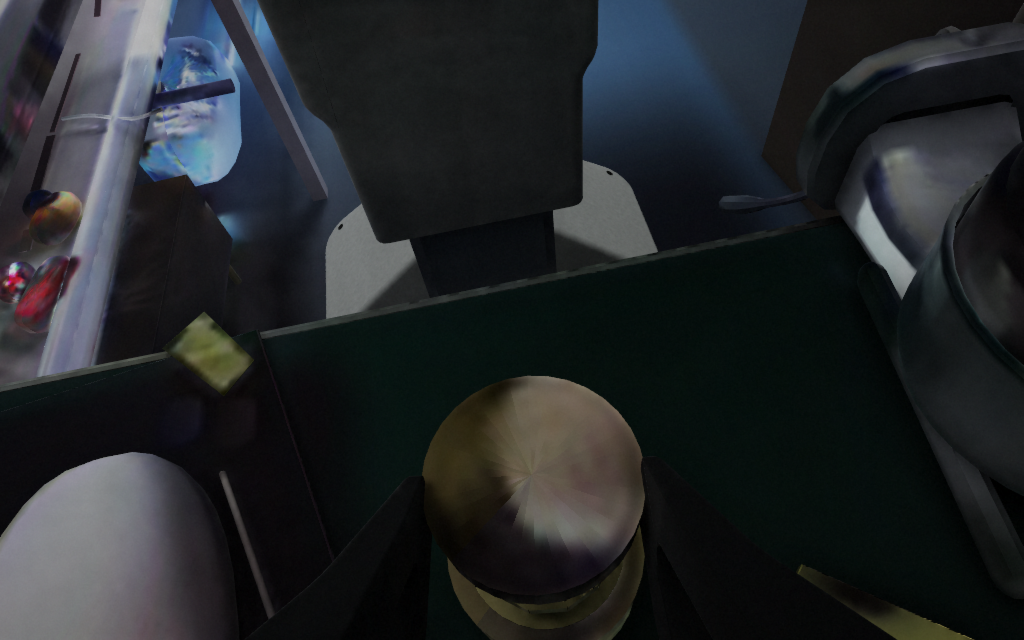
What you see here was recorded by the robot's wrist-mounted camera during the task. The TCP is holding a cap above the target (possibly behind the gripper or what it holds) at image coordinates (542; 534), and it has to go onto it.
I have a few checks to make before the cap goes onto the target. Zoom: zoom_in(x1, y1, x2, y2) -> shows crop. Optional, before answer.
zoom_in(300, 220, 720, 640)
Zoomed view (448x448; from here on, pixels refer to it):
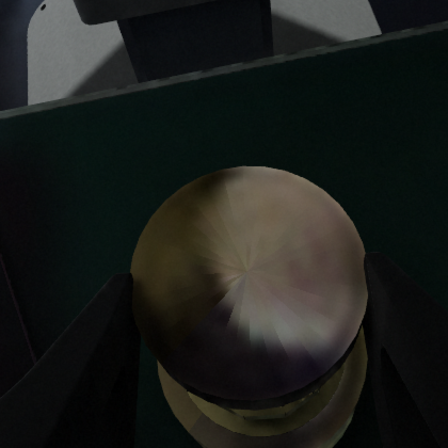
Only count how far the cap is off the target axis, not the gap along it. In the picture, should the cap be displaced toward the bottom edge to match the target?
No
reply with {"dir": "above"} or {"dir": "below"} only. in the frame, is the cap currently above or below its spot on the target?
{"dir": "below"}
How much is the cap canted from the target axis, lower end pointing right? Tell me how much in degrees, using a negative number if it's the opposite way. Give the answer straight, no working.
0
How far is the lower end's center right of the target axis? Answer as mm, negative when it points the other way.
0.8
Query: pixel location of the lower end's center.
[250, 288]
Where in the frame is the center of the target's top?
[258, 335]
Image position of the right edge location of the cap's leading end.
[364, 284]
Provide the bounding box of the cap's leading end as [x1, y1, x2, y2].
[139, 186, 364, 410]
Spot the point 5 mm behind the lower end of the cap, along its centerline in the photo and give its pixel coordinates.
[248, 278]
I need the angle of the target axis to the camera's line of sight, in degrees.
15
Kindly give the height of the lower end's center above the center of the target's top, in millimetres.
39.2
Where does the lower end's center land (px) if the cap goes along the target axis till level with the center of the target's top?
[262, 345]
